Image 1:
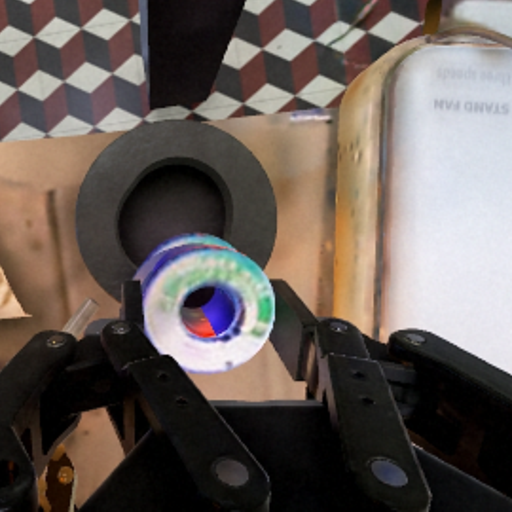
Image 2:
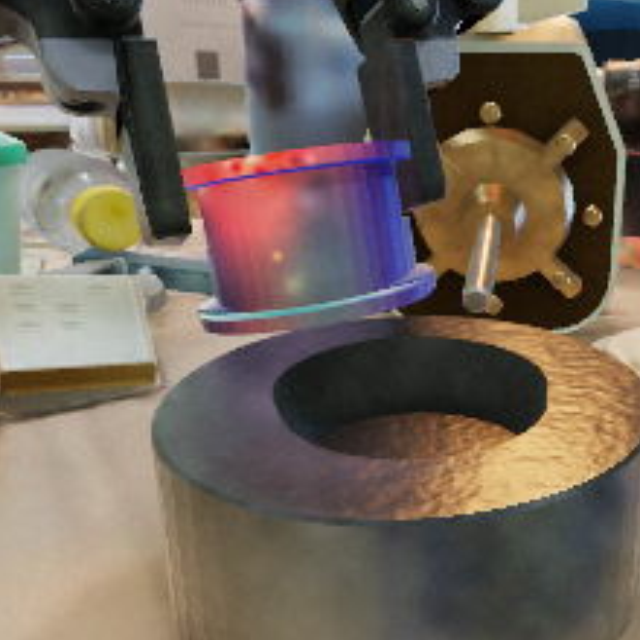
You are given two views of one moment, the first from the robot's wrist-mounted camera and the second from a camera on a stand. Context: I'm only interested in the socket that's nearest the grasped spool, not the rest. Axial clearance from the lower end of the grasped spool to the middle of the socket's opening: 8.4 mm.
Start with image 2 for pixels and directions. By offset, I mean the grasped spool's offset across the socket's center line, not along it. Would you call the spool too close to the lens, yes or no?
No
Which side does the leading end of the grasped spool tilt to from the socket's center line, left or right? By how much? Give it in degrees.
Right, 9°
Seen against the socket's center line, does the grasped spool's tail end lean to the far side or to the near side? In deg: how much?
Far side, 8°
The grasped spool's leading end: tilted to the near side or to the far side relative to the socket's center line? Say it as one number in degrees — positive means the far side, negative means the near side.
-8
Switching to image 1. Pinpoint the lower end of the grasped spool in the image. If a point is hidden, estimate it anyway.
(188, 296)
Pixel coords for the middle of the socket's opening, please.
(174, 219)
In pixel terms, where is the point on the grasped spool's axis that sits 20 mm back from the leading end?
(197, 312)
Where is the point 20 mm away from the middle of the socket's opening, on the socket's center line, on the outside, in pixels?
(177, 217)
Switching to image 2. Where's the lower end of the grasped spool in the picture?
(323, 306)
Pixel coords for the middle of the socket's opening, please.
(414, 385)
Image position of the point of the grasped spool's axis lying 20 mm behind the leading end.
(306, 220)
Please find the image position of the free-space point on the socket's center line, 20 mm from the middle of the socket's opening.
(413, 289)
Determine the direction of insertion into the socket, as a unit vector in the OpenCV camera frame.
[-0.02, 0.96, 0.27]
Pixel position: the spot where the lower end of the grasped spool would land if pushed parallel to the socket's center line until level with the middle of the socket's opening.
(324, 340)
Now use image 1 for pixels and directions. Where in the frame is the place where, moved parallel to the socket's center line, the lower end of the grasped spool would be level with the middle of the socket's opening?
(187, 293)
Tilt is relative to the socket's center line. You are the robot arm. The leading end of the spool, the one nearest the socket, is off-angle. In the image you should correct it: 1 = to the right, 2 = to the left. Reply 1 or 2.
1
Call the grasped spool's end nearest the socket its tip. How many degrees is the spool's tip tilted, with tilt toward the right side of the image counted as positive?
-5°
